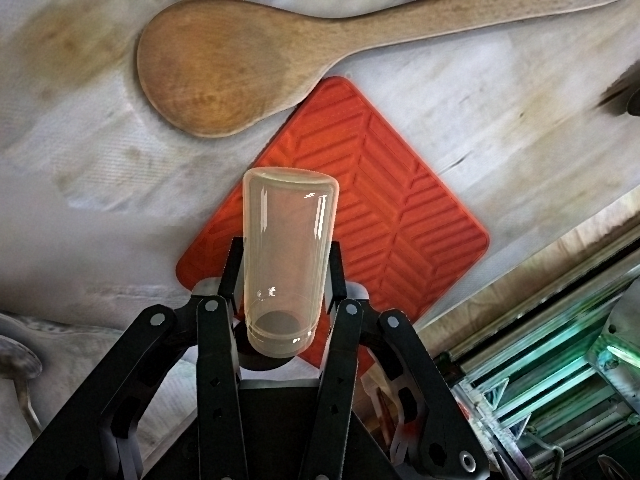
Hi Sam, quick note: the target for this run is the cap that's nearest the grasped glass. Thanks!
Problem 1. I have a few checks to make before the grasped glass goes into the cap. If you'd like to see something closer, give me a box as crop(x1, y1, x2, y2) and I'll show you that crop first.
crop(170, 120, 490, 440)
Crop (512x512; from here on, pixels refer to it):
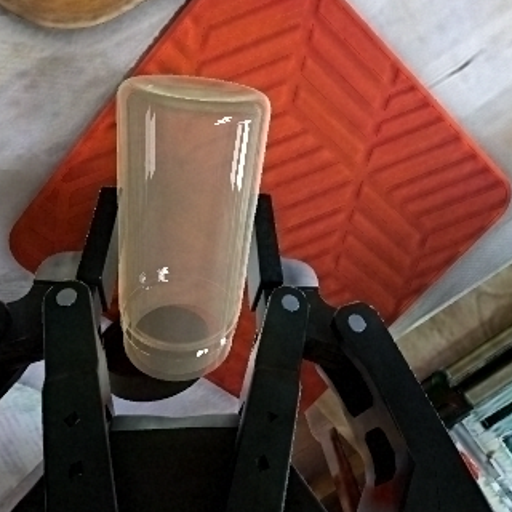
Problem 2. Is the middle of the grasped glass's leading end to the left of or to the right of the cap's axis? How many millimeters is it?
10.6 mm right
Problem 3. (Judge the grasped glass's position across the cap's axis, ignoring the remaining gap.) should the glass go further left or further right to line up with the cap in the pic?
further left
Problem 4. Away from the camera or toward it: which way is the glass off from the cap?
toward
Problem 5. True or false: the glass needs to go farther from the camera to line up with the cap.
True
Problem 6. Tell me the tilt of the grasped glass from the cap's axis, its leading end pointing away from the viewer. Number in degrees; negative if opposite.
9
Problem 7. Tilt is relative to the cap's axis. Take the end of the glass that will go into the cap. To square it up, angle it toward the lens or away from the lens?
Toward the lens
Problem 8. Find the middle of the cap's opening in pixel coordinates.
[154, 336]
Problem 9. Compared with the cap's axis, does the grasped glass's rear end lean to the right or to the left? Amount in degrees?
5° right
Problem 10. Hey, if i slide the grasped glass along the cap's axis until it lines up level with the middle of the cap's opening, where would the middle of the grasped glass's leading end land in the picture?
[180, 350]
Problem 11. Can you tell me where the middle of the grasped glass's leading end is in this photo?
[179, 335]
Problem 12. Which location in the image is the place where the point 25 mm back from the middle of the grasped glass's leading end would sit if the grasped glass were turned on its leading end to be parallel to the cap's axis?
[175, 282]
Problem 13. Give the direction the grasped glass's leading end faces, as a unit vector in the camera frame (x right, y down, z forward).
[-0.12, 0.90, 0.41]
